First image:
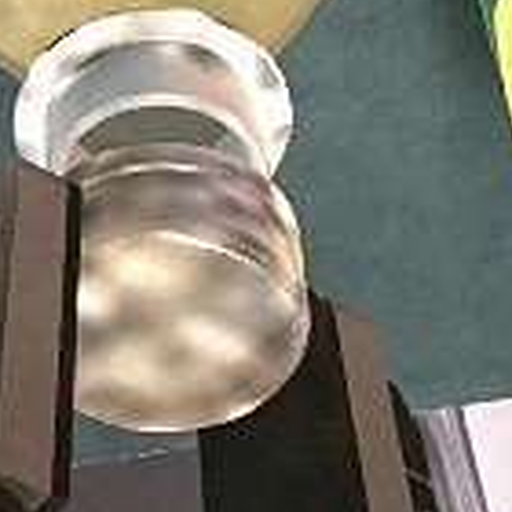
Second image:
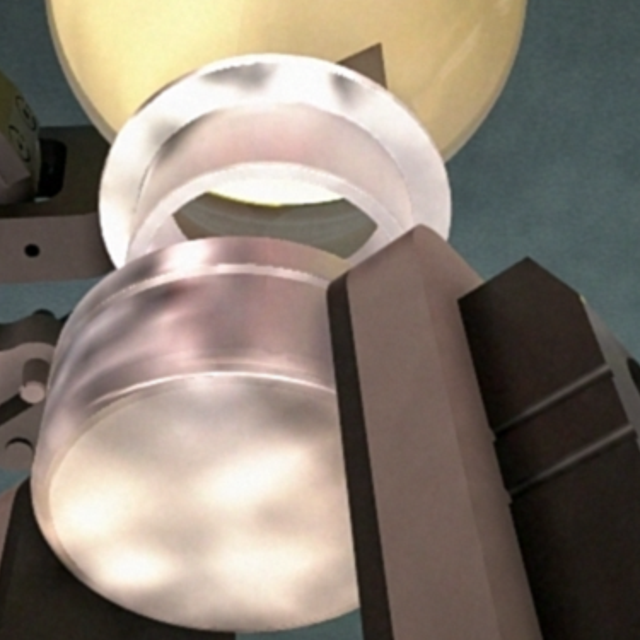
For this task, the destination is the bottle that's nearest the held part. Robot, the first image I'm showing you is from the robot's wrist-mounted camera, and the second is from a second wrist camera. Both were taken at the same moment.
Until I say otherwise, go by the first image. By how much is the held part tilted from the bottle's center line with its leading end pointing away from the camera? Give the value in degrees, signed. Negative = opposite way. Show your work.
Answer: If it were straight, the held part would be seen about 42° from end-on
It's seen about 43° from end-on
Its back end leans 43 - 42 = 1° further from the camera, so its leading end points nearer to the camera
Final answer: -1
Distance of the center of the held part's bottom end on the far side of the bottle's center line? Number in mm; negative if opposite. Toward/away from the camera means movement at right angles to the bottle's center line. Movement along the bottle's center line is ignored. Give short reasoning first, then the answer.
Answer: The first image: leading end at [160, 249], bottle at [157, 187]
The second image: leading end at [244, 387], bottle at [271, 293]
Let g be the gap along the axis, d the offset away from the first image's camera, and s the offset to the right in the first image
s ≈ -0.4 mm
In the first image it looks 6.2 mm out along the axis: 0.64 g + 0.77 d = 6.2
In the second image it looks -1.8 mm across the axis (right is positive): 0.98 d + 0.21 s = -1.8
Solving: g = 11.8 mm, d = -1.8 mm
Final answer: -1.8
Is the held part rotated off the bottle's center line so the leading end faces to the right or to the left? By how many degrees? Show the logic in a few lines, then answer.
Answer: Leading end at [160, 249]
10 mm back along its center line: [165, 321]
If it were straight, that would be at [167, 320]
The difference has a component of 2.5 px to the left
At about 10.47 px/mm, that's 2.5 / 10.47 = 0.2 mm
Its back end leans asin(0.2 / 10) = 1° that way, so its leading end points to the right
Final answer: Right, 1 degree
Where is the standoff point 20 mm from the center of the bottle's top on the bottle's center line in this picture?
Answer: [171, 320]
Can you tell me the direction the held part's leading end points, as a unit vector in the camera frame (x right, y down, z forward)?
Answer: [0.04, -0.52, 0.85]
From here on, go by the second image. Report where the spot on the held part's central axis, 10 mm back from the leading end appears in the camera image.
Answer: [239, 490]
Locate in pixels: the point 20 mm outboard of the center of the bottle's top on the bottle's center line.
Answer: [266, 469]
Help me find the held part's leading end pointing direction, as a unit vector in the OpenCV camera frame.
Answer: [-0.01, -0.61, 0.79]
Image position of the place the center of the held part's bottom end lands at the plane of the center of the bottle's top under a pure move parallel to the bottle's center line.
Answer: [250, 292]
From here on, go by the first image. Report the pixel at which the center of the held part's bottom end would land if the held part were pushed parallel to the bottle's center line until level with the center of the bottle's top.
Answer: [153, 175]
